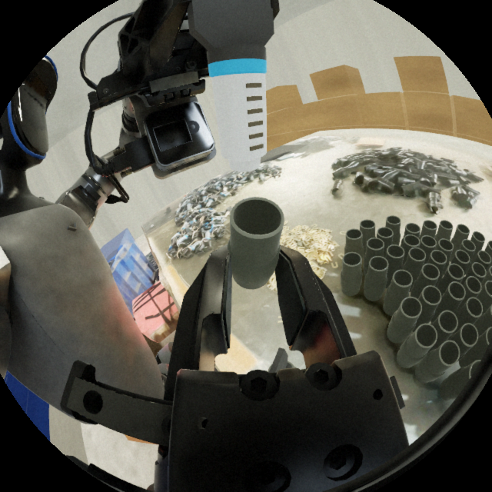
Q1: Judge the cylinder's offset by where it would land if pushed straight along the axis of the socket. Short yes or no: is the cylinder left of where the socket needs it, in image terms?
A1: Yes
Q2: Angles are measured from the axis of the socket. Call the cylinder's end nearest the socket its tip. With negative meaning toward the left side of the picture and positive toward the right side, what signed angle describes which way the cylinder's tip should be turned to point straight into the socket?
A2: -5°
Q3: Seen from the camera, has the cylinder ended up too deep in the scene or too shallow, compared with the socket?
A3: Too deep
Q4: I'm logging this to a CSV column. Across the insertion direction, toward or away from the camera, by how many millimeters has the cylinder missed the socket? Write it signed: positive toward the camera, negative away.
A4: -6.2
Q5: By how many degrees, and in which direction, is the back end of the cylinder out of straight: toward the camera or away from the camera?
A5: 7°, away from the camera
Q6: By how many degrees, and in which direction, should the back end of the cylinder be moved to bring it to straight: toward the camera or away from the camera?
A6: 7°, toward the camera
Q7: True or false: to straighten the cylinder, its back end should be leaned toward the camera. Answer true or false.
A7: true
